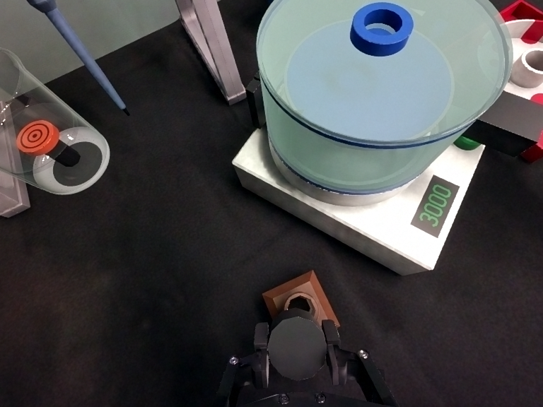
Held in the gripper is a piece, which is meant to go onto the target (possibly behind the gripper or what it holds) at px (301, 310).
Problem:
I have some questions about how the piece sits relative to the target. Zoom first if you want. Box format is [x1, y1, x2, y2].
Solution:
[210, 247, 370, 407]
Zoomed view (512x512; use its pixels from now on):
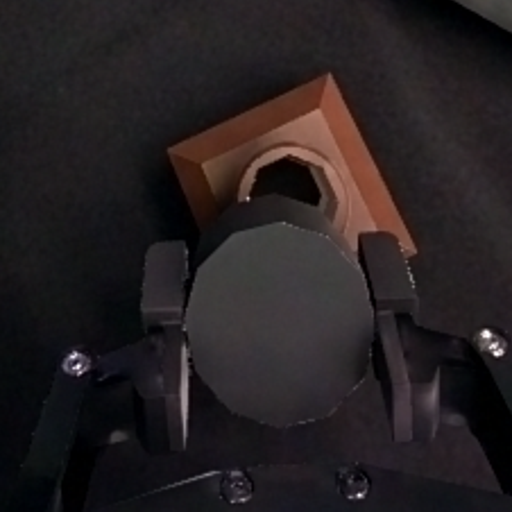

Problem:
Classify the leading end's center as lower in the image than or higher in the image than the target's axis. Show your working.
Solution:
Leading end at [273, 282], target at [291, 203]
Gap along the axis ≈ 5.8 mm
Pushed straight on, it lands at [273, 278]
Its miss has a component of 75.5 px toward the bottom of the picture
Scale that way ≈ 5.07 px/mm
Offset = 75.5 / 5.07 = 14.9 mm
So: lower

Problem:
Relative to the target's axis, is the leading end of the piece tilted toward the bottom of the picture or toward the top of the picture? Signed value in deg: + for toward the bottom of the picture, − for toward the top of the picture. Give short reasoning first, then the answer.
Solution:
Leading end at [273, 282]
20 mm back along its center line: [279, 318]
If it were straight, that would be at [274, 296]
The difference has a component of 23.1 px toward the bottom of the picture
At about 6.09 px/mm, that's 23.1 / 6.09 = 3.8 mm
Its tail end leans asin(3.8 / 20) = 11° that way, so its leading end points toward the top of the picture
So: -11

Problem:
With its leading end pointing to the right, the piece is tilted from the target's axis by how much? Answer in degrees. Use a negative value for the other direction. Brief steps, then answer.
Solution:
Leading end at [273, 282]
20 mm back along its center line: [279, 318]
If it were straight, that would be at [274, 296]
The difference has a component of 3.5 px to the right
At about 5.46 px/mm, that's 3.5 / 5.46 = 0.6 mm
Its tail end leans asin(0.6 / 20) = 2° that way, so its leading end points to the left
So: -2
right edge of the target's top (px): [349, 203]
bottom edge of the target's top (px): [294, 266]
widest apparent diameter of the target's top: 122 px
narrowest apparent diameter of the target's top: 112 px
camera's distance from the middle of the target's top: 20.1 cm
